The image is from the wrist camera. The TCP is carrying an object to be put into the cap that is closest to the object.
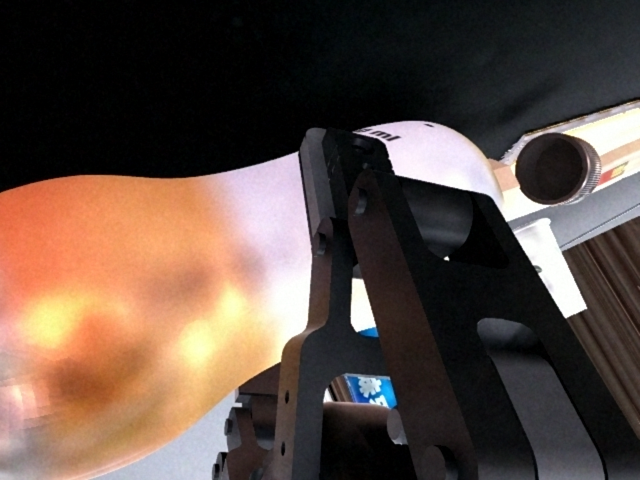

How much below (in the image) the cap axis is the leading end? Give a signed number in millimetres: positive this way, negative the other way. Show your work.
Leading end at [493, 187], cap at [549, 169]
Gap along the axis ≈ 11.2 mm
Pushed straight in, it lands at [504, 188]
Its miss has a component of 22.7 px toward the bottom of the picture
Scale that way ≈ 2.31 px/mm
Offset = 22.7 / 2.31 = 9.8 mm
So: +9.8
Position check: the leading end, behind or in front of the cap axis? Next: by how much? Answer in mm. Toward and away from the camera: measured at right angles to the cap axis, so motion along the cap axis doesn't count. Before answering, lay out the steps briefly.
Leading end at [493, 187], cap at [549, 169]
Gap along the axis ≈ 11.2 mm
Pushed straight in, it lands at [504, 188]
Its miss has a component of 41.7 px away from the viewer
Scale that way ≈ 2.23 px/mm
Offset = 41.7 / 2.23 = 18.7 mm
So: Behind, 18.7 mm
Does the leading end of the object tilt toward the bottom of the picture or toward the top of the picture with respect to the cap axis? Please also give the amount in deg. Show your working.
Leading end at [493, 187]
50 mm back along its center line: [420, 210]
If it were straight, that would be at [430, 183]
The difference has a component of 27.8 px toward the bottom of the picture
At about 2.69 px/mm, that's 27.8 / 2.69 = 10.3 mm
Its rear end leans asin(10.3 / 50) = 12° that way, so its leading end points toward the top of the picture
So: Up, 12°
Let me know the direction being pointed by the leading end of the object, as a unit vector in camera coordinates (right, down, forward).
[0.75, -0.23, 0.62]
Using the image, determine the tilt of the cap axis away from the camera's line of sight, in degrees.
21°
